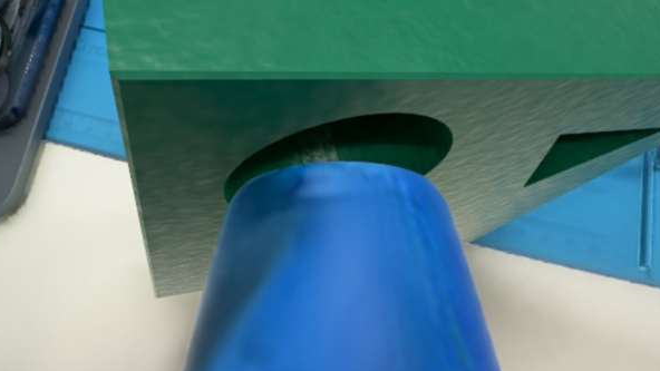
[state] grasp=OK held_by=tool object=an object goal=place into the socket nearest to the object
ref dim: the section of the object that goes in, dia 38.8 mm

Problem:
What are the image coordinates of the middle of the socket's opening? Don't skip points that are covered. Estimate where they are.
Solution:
(340, 175)

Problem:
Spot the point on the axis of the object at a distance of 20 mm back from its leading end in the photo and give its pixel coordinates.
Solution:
(340, 342)

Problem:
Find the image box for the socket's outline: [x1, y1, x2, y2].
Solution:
[223, 112, 452, 217]

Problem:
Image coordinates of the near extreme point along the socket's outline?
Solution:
(327, 122)

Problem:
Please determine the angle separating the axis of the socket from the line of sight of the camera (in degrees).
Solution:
69°

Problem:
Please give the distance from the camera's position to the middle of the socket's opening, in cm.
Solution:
7.7 cm

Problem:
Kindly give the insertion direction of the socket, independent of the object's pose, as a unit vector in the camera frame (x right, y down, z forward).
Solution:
[-0.24, -0.92, 0.31]

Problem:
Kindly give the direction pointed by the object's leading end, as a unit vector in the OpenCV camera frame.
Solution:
[-0.03, -0.94, 0.33]

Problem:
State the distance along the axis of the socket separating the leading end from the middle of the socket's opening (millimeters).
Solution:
7 mm

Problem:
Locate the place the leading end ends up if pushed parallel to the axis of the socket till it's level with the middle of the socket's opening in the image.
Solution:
(324, 149)

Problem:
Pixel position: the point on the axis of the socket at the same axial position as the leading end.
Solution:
(351, 215)

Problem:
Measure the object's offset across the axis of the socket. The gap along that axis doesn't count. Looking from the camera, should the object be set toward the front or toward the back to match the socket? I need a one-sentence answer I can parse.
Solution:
It should be set toward the back.

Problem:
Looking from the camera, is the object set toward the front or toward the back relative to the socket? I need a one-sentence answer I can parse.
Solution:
It is set toward the front.

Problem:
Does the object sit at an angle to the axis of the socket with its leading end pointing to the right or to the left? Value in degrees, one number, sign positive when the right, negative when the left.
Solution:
+12

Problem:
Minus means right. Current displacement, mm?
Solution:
1 mm

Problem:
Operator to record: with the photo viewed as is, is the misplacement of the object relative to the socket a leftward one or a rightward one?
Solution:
Leftward

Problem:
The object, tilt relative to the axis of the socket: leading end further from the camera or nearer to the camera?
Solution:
Further

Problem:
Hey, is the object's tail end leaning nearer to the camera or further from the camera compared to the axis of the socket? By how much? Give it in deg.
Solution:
Nearer, 2°

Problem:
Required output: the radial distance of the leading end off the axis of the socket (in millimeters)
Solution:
12 mm

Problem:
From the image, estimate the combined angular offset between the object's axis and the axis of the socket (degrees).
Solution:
12°
